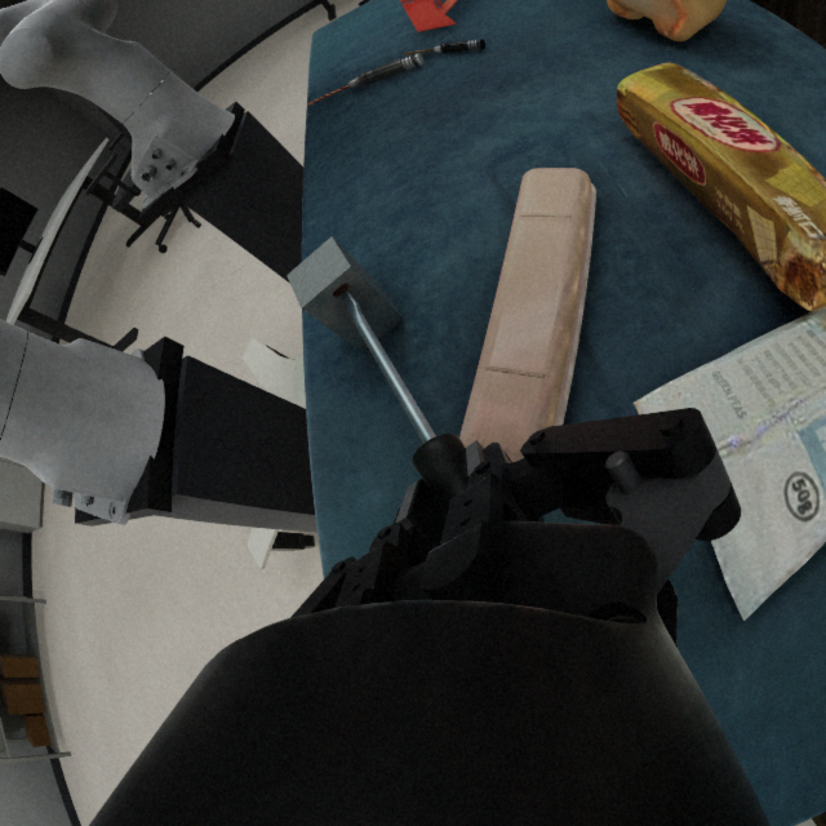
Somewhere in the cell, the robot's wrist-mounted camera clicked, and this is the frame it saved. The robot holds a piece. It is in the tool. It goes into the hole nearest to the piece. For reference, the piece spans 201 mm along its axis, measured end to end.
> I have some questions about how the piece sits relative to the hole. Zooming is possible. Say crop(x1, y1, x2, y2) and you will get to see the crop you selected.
crop(280, 240, 410, 370)
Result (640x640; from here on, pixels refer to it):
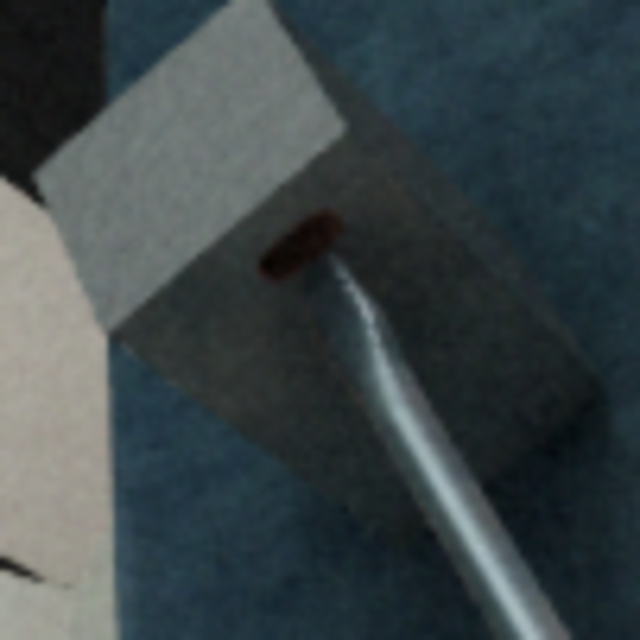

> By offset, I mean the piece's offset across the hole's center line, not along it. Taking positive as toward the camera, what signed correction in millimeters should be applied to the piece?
+3 mm

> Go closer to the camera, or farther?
Closer.

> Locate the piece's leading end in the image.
[318, 274]

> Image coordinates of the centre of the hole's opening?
[300, 246]

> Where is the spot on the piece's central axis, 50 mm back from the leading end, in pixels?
[500, 579]

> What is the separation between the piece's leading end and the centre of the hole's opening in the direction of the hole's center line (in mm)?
3 mm

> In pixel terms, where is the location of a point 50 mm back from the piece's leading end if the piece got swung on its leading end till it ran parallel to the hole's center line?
[496, 586]

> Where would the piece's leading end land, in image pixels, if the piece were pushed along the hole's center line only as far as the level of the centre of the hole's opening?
[309, 259]
